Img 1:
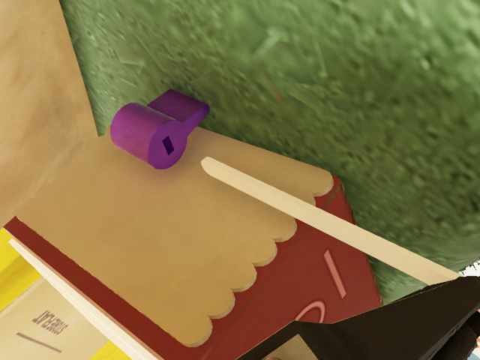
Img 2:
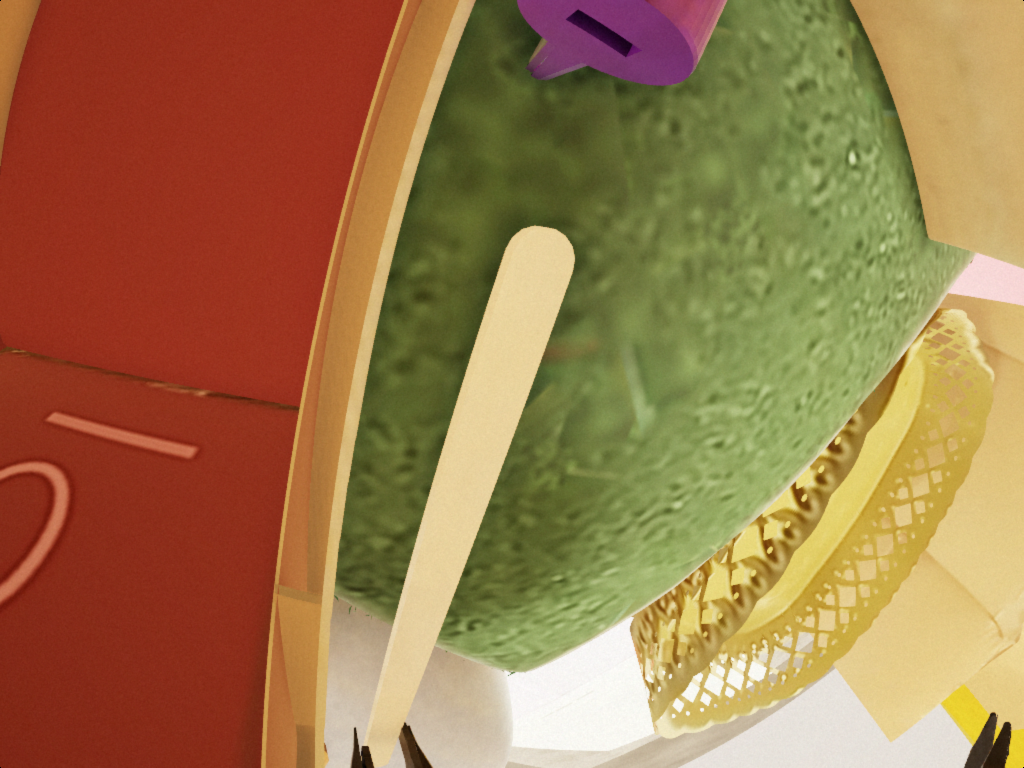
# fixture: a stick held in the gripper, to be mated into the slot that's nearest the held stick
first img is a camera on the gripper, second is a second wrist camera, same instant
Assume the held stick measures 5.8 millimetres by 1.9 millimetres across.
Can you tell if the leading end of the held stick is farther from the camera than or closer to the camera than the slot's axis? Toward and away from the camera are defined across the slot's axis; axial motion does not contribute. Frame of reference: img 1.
closer
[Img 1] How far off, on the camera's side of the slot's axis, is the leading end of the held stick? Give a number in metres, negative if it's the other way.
0.004
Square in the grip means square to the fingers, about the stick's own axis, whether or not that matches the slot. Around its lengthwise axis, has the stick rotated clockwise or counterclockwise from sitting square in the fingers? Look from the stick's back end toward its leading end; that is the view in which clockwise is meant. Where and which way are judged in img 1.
clockwise
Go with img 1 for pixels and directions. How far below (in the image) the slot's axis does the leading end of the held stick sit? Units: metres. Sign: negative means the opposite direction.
0.000
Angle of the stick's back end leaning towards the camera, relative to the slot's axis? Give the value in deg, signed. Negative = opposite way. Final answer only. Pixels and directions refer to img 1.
7
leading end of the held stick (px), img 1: (203, 163)
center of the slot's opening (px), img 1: (168, 145)
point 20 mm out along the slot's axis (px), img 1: (211, 167)
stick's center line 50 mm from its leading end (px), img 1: (334, 226)
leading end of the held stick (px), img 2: (550, 228)
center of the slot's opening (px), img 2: (603, 34)
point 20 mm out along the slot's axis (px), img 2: (509, 218)
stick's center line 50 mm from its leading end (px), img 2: (416, 627)
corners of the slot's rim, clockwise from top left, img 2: (565, 19), (578, 9), (641, 50), (625, 57)
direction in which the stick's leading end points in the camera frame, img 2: [0.31, -0.90, -0.30]
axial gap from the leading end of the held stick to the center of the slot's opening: 0.019 m
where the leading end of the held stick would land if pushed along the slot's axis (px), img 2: (640, 48)
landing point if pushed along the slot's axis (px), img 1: (161, 141)
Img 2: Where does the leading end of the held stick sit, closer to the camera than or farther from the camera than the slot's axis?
closer
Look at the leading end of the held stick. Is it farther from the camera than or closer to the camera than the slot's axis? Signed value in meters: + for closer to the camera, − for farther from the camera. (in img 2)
0.001
